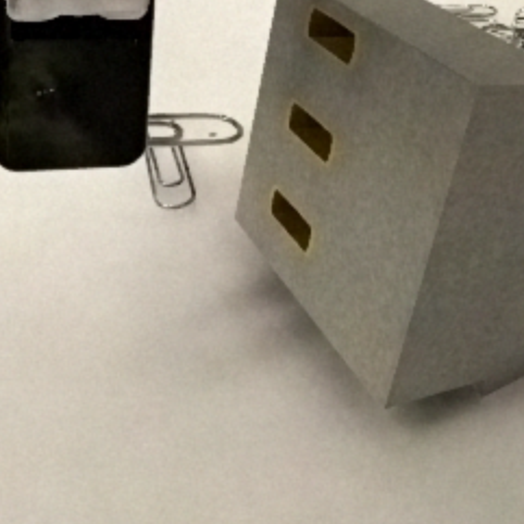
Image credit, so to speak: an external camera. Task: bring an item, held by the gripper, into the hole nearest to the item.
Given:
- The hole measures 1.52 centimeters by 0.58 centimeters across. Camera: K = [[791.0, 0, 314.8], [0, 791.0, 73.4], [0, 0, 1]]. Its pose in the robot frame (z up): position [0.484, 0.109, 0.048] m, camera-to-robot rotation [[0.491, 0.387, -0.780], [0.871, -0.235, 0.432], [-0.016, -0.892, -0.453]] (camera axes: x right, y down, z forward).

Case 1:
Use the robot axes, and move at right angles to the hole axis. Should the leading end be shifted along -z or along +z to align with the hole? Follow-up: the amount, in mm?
3.0 mm -z

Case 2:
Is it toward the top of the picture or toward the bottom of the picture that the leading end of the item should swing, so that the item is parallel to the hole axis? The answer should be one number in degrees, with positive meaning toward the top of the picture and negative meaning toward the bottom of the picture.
+1.8

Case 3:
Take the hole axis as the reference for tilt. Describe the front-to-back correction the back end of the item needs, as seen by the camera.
Leaning toward the camera

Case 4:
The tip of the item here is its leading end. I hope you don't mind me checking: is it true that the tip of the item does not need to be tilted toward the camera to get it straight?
Yes

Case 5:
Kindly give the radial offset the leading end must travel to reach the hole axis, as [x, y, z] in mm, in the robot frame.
[-3.4, -0.8, -3.0]

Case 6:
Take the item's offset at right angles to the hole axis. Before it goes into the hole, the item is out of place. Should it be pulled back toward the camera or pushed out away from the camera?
Pushed out

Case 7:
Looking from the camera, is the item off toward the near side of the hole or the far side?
Near side

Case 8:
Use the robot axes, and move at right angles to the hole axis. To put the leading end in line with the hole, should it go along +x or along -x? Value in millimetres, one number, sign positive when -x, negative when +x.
+3.4

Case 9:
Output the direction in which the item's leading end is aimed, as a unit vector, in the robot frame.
[0.19, 0.97, -0.18]

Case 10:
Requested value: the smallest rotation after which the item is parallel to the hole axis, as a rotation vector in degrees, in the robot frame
[-4, 3, 11]
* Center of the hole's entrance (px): (309, 131)
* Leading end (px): (243, 128)
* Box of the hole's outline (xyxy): [287, 100, 333, 164]
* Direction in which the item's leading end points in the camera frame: [0.94, 0.00, 0.35]
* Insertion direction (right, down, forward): [0.85, -0.01, 0.53]
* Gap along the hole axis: 15.9 mm
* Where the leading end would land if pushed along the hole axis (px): (322, 124)
